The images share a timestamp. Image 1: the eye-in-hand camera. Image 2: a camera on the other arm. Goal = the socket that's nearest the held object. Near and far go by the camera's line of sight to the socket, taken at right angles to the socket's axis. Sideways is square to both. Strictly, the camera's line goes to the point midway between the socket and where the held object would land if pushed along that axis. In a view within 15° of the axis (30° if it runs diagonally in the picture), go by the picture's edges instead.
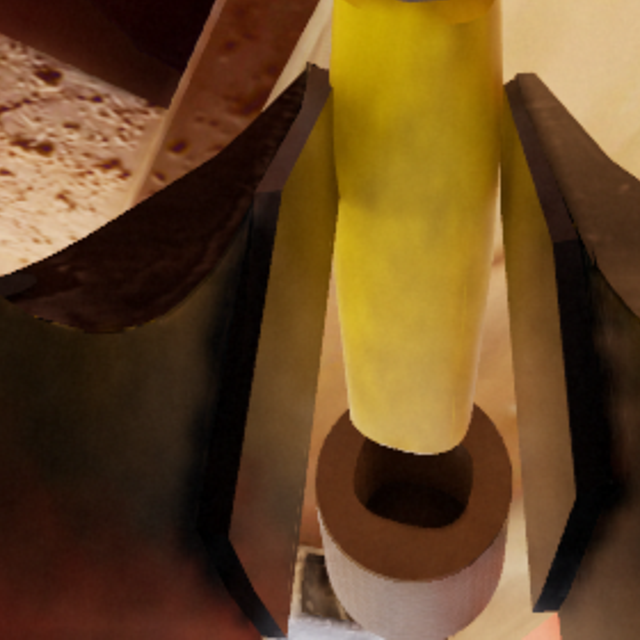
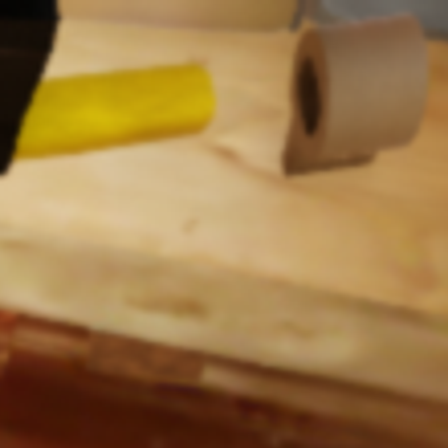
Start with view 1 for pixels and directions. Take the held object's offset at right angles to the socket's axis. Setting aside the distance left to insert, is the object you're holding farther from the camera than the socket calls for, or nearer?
Nearer
